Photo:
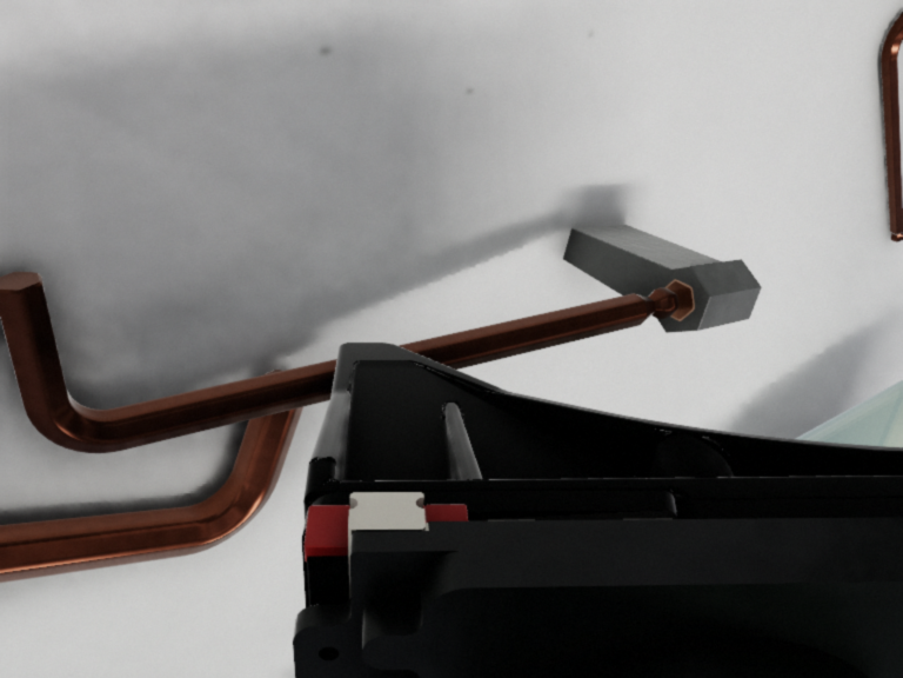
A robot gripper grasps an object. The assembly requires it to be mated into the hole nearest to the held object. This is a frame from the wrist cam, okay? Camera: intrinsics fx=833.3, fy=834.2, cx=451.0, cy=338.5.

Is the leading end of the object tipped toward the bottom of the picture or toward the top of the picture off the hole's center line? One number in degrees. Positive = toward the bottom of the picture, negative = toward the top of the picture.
-2
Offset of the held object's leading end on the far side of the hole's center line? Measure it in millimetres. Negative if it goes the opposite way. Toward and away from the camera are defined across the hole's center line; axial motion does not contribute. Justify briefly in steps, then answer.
Leading end at [673, 300], hole at [677, 300]
Gap along the axis ≈ 1.6 mm
Pushed straight in, it lands at [676, 300]
Its miss has a component of 0.6 px further from the camera
Scale that way ≈ 3.12 px/mm
Offset = 0.6 / 3.12 = 0.2 mm
Answer: 0.2
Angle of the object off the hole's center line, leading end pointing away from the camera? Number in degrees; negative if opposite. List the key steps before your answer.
If it were straight, the object would be seen about 33° from end-on
It's seen about 50° from end-on
Its rear end leans 50 - 33 = 17° further from the camera, so its leading end points nearer to the camera
Answer: -17
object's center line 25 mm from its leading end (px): [600, 317]
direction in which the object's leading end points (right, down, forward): [0.89, -0.19, 0.42]
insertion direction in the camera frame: [0.74, -0.13, 0.66]
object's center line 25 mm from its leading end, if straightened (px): [618, 310]
